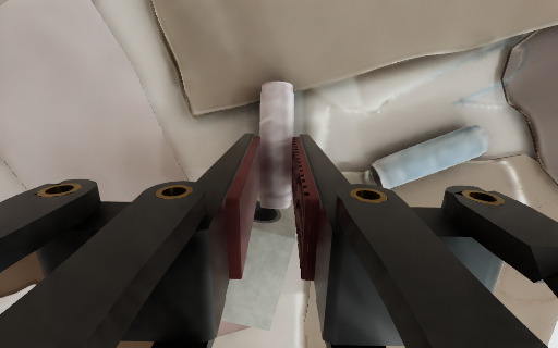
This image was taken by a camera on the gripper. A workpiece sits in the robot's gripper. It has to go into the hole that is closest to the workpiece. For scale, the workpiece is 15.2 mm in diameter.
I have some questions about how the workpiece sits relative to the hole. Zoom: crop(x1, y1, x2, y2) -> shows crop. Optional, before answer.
crop(190, 90, 370, 270)
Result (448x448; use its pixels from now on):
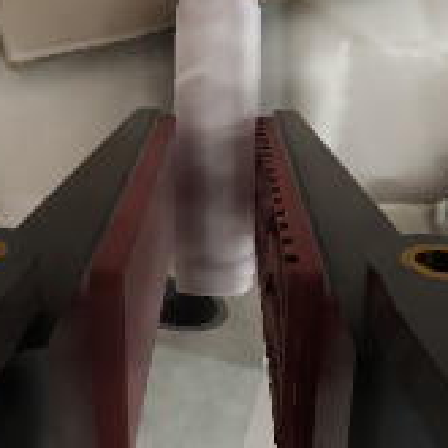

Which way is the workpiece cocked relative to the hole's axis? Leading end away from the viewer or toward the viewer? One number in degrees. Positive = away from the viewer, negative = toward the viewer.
-17.3

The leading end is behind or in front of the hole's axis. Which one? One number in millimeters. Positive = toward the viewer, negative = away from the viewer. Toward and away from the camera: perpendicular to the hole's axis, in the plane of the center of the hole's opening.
-0.5

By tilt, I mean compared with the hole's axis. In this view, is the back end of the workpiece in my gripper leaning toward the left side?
Yes

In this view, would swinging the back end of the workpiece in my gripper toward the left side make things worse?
Yes

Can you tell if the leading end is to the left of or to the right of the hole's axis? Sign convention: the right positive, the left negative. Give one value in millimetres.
6.6

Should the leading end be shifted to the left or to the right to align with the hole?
Left

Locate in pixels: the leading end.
[213, 289]

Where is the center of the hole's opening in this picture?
[174, 301]

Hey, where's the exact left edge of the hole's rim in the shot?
[129, 291]

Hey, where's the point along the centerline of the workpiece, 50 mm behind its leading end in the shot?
[218, 14]

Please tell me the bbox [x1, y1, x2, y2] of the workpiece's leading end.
[175, 283, 251, 296]

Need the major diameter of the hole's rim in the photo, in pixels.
91 px

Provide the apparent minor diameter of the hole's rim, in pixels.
43 px

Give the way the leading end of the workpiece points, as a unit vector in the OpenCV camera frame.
[-0.02, 1.00, 0.04]

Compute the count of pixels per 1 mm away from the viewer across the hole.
2.6

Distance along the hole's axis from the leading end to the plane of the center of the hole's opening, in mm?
3.9 mm

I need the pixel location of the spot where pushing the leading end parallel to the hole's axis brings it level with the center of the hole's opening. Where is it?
[209, 308]

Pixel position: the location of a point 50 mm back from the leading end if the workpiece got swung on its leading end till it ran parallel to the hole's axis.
[280, 14]

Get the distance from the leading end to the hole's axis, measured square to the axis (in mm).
6.6 mm
